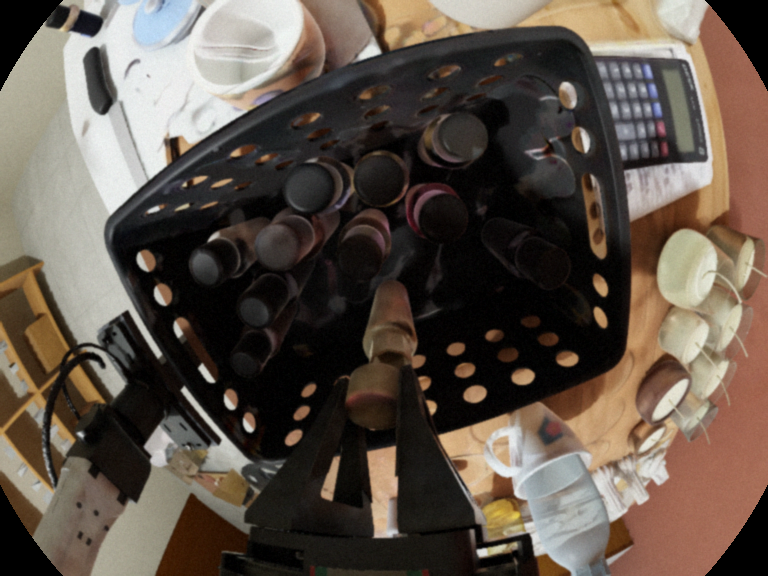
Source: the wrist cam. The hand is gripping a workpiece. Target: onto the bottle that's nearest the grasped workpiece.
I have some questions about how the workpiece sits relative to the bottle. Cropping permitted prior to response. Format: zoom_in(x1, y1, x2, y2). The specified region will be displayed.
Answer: zoom_in(320, 330, 450, 460)
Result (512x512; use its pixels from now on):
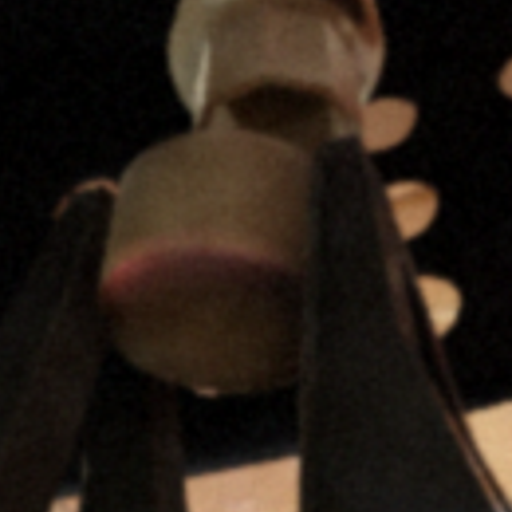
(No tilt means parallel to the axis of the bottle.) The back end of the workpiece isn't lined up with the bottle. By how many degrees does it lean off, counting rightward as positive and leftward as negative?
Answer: -4°
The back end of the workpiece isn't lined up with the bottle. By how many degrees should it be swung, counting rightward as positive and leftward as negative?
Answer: +4°
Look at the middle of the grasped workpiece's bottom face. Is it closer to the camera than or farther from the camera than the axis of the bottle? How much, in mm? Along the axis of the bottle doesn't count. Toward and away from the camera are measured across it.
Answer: Farther, 0.1 mm
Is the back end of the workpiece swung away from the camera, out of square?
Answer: Yes
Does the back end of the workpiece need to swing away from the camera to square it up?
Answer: No
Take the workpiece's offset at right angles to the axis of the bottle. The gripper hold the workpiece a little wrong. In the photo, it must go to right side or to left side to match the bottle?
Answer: Right side
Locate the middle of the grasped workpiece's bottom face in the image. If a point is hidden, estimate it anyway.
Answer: [231, 207]
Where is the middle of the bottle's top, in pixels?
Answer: [276, 144]
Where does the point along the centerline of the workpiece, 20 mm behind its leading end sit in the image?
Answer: [214, 332]
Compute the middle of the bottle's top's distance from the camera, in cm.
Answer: 15.3 cm
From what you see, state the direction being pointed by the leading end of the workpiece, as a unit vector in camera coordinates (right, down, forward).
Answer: [0.07, -0.44, 0.90]
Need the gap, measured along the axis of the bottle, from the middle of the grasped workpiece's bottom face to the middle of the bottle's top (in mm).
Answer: 12.6 mm
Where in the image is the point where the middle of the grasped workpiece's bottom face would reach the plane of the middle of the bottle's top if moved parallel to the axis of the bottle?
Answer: [233, 144]
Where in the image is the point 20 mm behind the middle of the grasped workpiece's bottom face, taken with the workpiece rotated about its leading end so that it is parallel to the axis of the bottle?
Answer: [226, 326]
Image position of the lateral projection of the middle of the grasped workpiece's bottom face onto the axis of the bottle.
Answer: [277, 207]
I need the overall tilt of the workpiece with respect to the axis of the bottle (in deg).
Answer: 5 degrees
